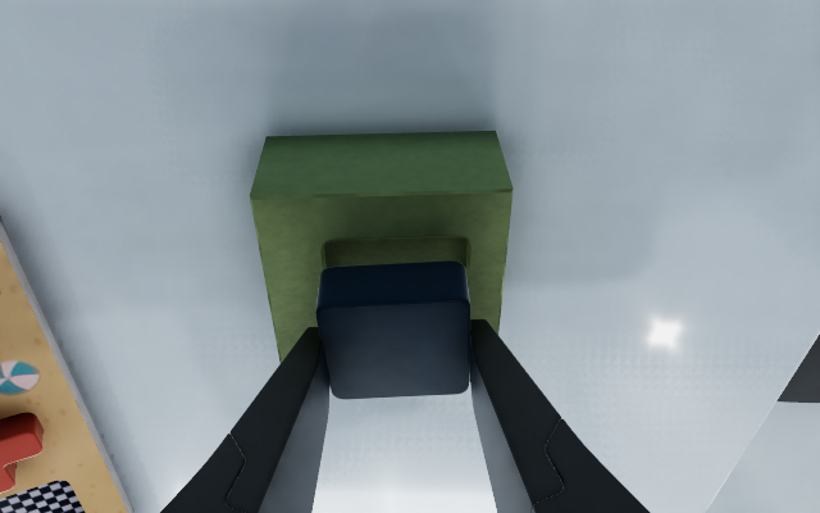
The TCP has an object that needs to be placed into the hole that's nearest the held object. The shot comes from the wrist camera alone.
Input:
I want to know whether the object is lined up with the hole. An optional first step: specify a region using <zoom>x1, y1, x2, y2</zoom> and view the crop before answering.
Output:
<zoom>270, 190, 520, 440</zoom>
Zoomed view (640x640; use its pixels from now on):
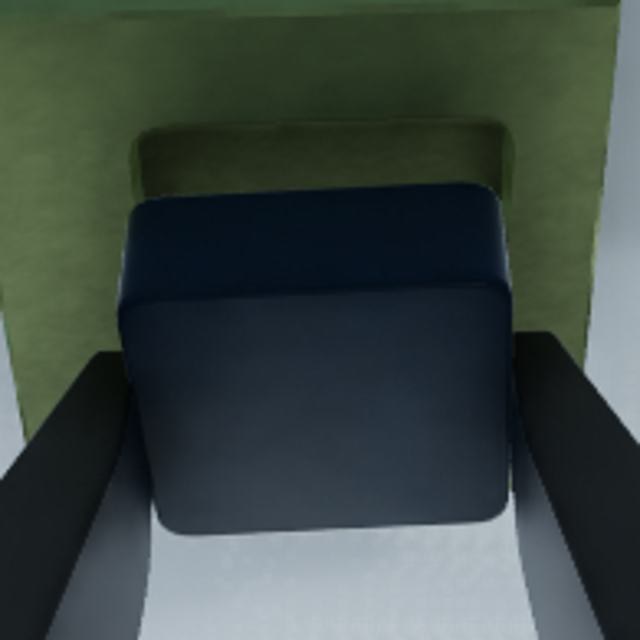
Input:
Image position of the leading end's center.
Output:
[322, 317]
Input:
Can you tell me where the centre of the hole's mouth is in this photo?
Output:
[325, 269]
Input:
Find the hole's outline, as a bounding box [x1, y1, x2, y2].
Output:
[125, 115, 516, 405]
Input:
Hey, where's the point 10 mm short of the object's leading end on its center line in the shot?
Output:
[323, 401]
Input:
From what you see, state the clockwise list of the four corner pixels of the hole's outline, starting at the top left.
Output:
[125, 127], [516, 115], [500, 393], [156, 405]
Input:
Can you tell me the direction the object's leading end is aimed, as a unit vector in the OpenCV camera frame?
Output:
[-0.02, -0.66, 0.75]
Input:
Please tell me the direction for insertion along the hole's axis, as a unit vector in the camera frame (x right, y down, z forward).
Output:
[-0.04, -0.61, 0.79]
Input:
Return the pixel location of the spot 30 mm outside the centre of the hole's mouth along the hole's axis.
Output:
[334, 520]
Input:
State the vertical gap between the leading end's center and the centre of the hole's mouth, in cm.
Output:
0.6 cm
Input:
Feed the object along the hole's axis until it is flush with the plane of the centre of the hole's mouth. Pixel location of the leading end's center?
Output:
[321, 272]
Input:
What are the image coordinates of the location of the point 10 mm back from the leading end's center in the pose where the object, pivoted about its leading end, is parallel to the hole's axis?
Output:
[325, 396]
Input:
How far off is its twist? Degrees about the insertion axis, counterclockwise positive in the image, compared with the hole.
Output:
+2
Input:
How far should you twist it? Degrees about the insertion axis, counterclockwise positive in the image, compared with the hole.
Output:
-2
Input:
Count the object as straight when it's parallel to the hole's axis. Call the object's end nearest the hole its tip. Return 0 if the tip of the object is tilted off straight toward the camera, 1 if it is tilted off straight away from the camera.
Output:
0
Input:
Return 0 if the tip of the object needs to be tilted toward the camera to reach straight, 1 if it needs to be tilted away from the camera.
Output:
1
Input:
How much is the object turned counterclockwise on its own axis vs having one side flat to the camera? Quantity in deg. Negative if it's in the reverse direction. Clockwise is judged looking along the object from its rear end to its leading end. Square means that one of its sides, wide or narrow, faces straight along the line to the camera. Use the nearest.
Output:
+3
